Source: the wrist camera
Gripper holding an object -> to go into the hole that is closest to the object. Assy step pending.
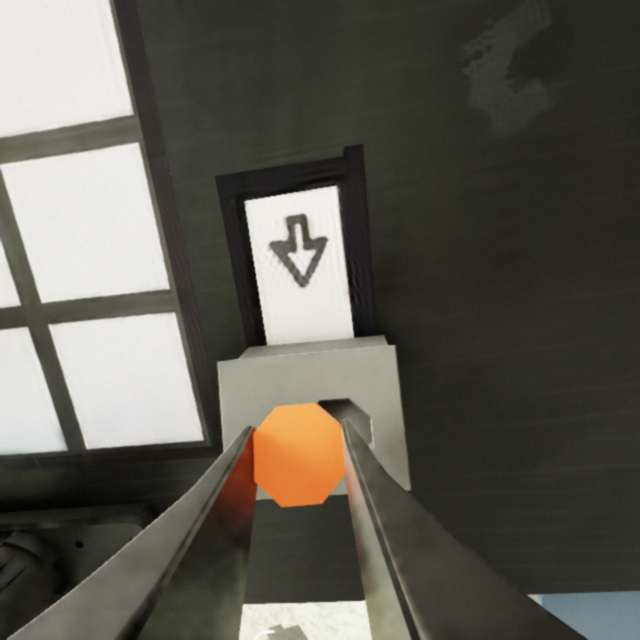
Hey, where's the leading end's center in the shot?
(302, 445)
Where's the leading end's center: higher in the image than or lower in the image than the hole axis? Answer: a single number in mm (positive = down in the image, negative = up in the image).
-4.5
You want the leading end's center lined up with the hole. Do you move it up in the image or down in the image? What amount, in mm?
Down, 4.5 mm
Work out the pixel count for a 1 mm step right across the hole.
2.2
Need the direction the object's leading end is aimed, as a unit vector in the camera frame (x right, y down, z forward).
[0.02, 0.23, 0.97]
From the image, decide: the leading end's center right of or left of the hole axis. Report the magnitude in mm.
Left, 11.3 mm
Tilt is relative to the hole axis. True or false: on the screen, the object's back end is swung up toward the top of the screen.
True
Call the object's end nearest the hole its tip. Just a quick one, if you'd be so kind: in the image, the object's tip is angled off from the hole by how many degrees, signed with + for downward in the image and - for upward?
+9.0°
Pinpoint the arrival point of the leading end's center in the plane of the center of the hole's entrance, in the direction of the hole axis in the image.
(312, 424)
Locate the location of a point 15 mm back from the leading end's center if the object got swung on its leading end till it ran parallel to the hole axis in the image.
(296, 459)
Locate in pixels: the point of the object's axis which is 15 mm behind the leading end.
(299, 451)
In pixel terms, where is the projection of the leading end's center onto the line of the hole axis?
(334, 459)
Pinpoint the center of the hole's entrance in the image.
(337, 435)
